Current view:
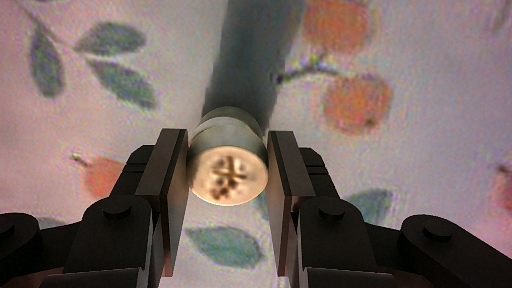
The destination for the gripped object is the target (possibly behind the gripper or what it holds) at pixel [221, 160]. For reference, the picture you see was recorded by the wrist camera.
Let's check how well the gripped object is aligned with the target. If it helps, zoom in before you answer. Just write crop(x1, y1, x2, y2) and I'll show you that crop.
crop(130, 20, 310, 200)
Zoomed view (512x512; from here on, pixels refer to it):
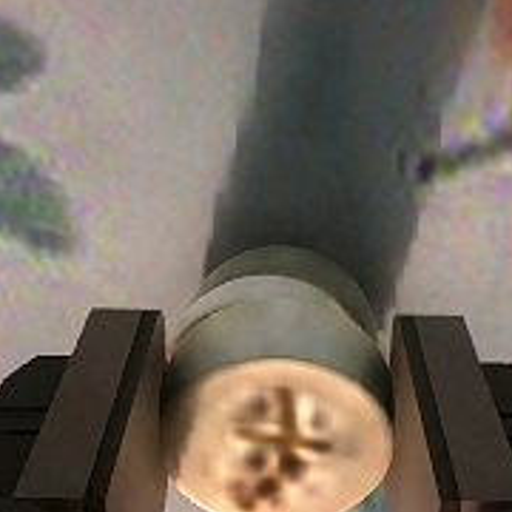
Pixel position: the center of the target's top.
x=260, y=398
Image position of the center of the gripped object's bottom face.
x=277, y=385
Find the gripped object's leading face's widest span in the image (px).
225 px
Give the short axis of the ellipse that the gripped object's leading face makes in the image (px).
175 px
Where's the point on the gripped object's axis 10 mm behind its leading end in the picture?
x=277, y=448
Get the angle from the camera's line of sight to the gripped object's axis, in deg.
38.7°
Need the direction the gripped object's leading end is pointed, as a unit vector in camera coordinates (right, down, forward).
[-0.05, -0.60, 0.80]
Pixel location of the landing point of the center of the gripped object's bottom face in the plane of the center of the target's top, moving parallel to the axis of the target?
x=284, y=361
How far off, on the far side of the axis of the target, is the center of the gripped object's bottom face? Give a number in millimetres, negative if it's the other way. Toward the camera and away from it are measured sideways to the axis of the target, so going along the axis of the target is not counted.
-5
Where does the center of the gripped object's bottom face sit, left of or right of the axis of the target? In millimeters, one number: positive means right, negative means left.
+1
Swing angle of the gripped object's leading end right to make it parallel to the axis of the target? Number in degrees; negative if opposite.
+8.9
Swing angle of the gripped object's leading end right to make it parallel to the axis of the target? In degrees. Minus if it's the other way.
+8.9
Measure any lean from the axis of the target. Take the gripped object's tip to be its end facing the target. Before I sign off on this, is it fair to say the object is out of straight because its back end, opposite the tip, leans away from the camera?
Yes
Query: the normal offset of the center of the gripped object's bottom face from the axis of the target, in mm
5 mm
